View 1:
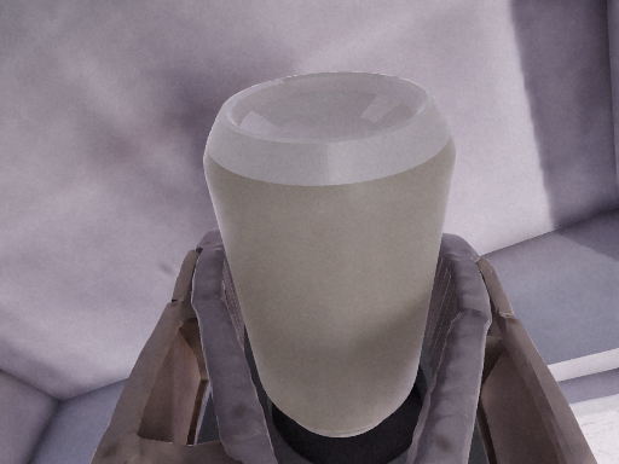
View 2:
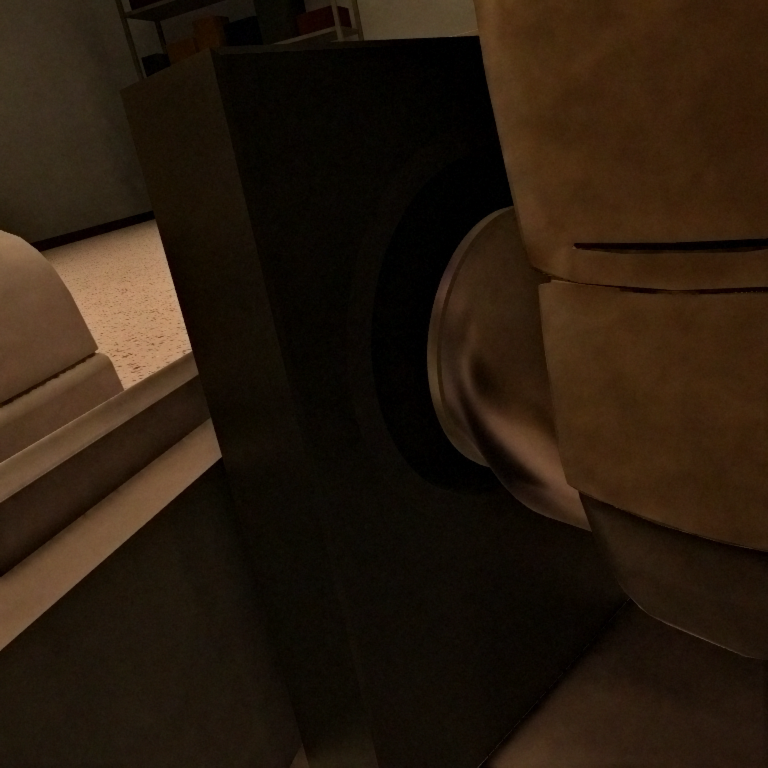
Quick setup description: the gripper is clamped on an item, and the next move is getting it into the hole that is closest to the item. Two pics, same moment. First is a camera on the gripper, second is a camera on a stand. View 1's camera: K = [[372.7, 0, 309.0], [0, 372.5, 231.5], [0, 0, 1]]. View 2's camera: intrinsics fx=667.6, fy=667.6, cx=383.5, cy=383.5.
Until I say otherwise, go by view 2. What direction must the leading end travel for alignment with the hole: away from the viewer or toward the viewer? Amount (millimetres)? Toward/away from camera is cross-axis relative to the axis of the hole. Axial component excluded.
5 mm toward
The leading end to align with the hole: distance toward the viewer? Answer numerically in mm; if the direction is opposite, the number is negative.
5
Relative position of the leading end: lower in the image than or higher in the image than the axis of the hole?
lower
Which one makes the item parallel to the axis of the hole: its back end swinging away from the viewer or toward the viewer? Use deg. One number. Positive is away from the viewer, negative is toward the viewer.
-1
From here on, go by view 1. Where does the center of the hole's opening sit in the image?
(345, 382)
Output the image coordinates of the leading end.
(337, 374)
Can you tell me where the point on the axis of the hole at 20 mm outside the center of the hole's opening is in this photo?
(345, 356)
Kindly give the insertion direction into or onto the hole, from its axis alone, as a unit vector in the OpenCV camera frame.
[0.07, 0.78, 0.62]
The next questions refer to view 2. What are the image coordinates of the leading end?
(512, 338)
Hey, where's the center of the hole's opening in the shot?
(496, 329)
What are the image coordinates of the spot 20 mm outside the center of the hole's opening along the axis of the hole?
(583, 336)
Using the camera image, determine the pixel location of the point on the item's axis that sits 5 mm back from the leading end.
(532, 341)
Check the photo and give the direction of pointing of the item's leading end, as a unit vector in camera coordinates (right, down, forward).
[-0.69, -0.15, 0.71]
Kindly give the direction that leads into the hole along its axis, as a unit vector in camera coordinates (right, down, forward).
[-0.68, -0.13, 0.72]
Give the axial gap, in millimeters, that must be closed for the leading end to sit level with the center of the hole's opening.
1 mm
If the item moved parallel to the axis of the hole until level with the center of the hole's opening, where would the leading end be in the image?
(508, 338)
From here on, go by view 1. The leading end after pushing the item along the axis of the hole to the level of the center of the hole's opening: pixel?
(337, 375)
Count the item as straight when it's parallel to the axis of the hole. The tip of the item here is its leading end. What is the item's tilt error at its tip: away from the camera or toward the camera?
The tip is off by 2° toward the camera.
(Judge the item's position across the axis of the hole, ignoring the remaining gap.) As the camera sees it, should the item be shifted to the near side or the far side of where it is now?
the near side
